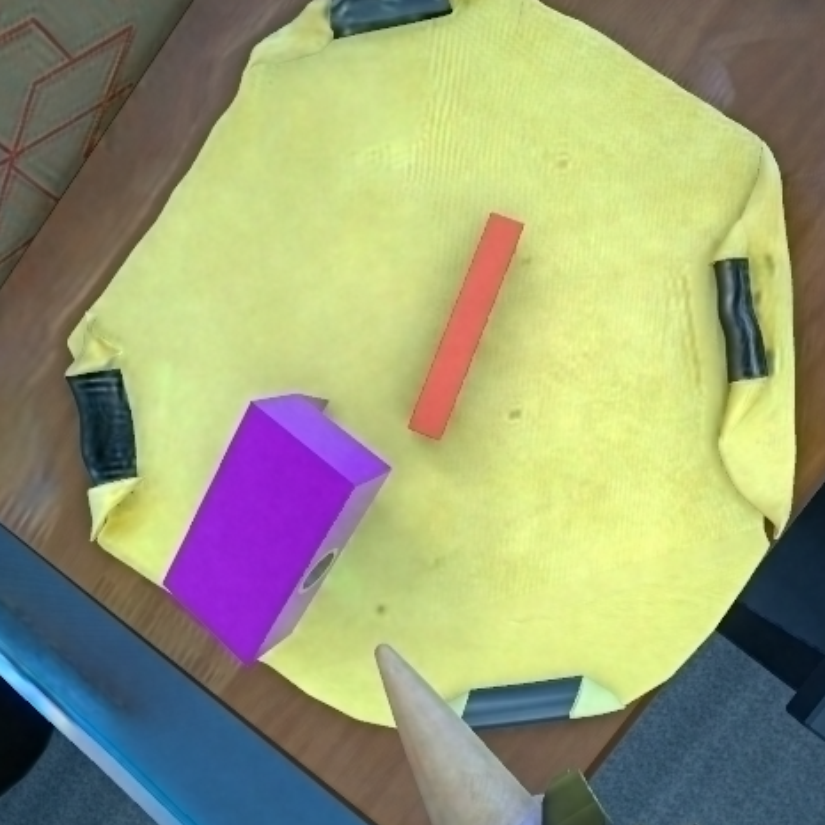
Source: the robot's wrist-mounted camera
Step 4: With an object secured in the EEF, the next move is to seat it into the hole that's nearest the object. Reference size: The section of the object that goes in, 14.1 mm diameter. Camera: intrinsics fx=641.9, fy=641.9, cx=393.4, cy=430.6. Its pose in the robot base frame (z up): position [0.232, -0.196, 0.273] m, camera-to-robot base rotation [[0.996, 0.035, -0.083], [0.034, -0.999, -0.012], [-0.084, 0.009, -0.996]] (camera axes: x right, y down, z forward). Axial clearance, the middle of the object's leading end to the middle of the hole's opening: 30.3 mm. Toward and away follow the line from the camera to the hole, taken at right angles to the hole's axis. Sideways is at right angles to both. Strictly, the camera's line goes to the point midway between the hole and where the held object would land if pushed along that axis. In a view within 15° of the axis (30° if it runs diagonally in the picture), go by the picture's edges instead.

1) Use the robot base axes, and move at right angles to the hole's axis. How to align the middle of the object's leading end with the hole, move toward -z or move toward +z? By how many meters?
0.010 m -z

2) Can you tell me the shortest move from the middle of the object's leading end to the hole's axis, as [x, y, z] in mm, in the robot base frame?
[2.7, 0.1, -9.7]

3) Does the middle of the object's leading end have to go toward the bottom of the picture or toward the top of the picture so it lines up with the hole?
up

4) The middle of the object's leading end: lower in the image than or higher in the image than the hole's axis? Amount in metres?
0.005 m lower

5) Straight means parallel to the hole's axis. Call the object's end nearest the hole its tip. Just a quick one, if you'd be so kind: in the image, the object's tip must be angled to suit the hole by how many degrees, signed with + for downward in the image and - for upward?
+18°

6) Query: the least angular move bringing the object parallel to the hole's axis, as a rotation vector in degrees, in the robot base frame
[1, 8, 17]

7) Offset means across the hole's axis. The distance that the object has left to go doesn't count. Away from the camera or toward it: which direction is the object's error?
Toward the camera.

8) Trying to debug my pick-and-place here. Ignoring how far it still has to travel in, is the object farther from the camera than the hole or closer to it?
Closer
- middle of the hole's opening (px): (318, 570)
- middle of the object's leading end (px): (379, 644)
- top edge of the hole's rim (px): (333, 552)
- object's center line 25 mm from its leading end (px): (425, 724)
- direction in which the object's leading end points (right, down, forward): [-0.52, -0.78, 0.35]
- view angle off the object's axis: 84 deg
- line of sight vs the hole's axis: 77 deg
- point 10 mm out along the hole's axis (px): (341, 591)
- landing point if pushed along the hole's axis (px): (303, 577)
